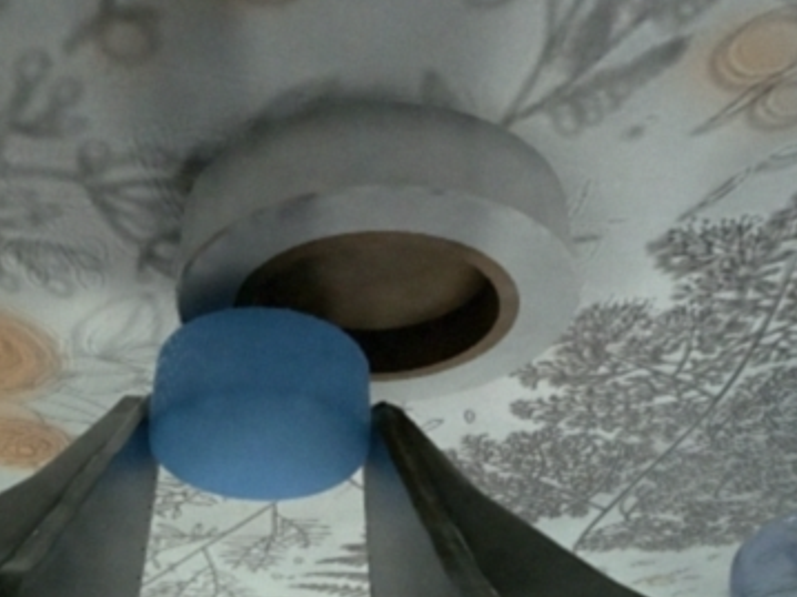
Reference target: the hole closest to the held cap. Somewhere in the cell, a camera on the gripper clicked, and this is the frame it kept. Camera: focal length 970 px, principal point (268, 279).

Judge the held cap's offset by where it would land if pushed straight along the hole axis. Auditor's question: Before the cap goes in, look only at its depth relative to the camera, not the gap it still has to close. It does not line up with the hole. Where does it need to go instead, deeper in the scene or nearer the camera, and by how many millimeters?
Nearer the camera, 9.9 mm
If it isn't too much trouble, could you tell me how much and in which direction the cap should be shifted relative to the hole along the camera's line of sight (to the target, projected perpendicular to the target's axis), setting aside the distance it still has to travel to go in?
9.9 mm toward the camera
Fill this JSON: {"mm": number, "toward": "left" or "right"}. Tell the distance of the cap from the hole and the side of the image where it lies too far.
{"mm": 16.8, "toward": "left"}
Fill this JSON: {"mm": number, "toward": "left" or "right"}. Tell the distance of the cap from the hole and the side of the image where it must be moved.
{"mm": 16.8, "toward": "right"}
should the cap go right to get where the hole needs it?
yes
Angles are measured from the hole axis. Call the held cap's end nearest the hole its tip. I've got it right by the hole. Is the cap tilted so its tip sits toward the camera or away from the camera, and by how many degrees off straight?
Tip away from the camera, 6.5°
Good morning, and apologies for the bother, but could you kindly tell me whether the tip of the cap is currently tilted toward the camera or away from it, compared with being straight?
Away
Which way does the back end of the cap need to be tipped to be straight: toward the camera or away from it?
The back end needs to be tipped away from the camera.
